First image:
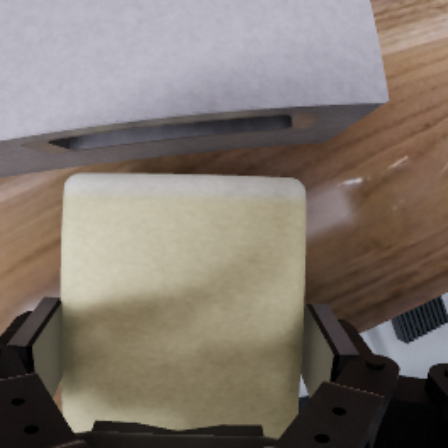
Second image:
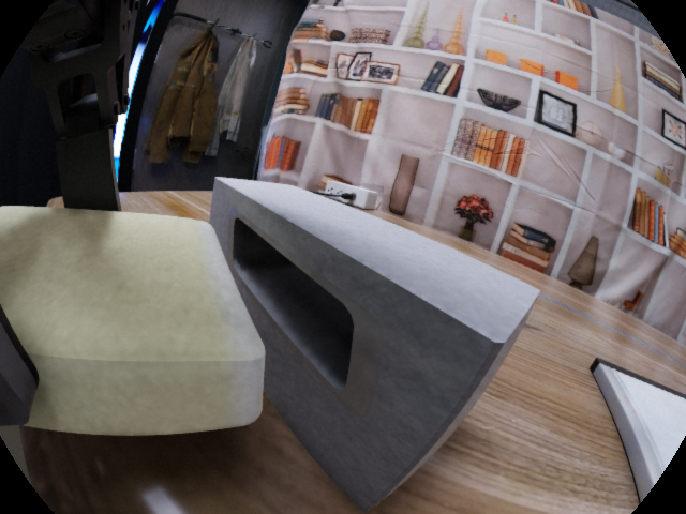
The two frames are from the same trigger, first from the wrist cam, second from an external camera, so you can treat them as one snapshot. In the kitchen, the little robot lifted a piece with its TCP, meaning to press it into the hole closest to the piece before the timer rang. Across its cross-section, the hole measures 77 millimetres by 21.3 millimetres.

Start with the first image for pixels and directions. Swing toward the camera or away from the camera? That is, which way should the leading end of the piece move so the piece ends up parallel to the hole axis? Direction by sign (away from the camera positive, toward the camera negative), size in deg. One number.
-4.2
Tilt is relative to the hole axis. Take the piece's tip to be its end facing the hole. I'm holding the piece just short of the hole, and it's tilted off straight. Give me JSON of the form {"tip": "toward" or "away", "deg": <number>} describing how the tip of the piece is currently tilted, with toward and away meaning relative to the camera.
{"tip": "away", "deg": 4.2}
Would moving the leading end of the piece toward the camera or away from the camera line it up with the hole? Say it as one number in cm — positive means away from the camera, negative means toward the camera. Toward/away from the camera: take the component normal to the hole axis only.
0.05
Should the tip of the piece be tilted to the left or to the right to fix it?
The tip should be tilted to the left.
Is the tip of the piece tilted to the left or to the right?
The tip is tilted to the right.
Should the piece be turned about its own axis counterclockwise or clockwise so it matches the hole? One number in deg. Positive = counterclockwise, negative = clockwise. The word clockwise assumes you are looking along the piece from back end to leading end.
0.2
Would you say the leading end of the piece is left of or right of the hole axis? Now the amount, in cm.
0.31 cm right
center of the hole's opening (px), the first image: (174, 131)
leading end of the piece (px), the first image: (189, 176)
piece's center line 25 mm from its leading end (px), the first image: (187, 258)
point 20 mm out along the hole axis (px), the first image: (181, 194)
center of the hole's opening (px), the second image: (270, 281)
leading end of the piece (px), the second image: (227, 289)
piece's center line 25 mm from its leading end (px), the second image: (136, 284)
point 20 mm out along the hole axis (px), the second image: (206, 287)
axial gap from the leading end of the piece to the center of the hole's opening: 1.47 cm
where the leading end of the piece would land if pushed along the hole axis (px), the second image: (275, 284)
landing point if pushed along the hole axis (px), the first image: (185, 130)
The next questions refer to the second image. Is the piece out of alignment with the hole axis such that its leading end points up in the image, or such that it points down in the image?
down
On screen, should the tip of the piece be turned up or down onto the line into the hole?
up
